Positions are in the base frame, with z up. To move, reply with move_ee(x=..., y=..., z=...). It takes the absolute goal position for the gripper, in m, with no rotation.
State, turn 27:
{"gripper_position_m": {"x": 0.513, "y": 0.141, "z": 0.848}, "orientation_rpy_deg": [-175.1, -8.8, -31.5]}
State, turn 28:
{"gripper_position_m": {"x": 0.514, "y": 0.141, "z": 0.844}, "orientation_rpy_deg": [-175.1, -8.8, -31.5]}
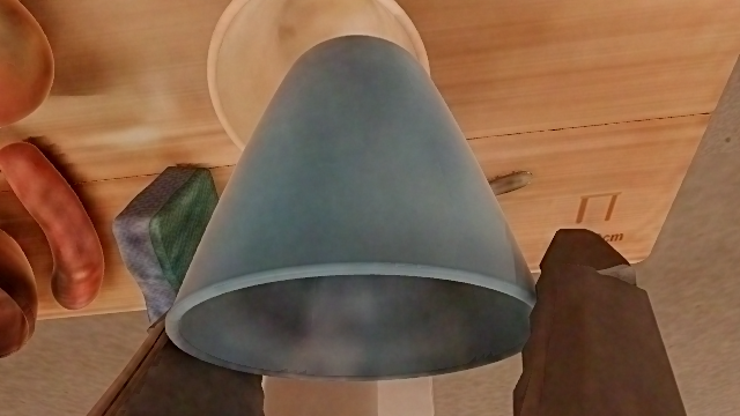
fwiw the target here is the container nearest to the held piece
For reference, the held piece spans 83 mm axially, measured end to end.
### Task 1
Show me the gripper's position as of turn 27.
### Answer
{"x": 0.513, "y": 0.141, "z": 0.848}
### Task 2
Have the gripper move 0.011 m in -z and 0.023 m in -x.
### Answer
move_ee(x=0.491, y=0.141, z=0.833)
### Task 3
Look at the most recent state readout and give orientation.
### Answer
[-175.1, -8.8, -31.5]
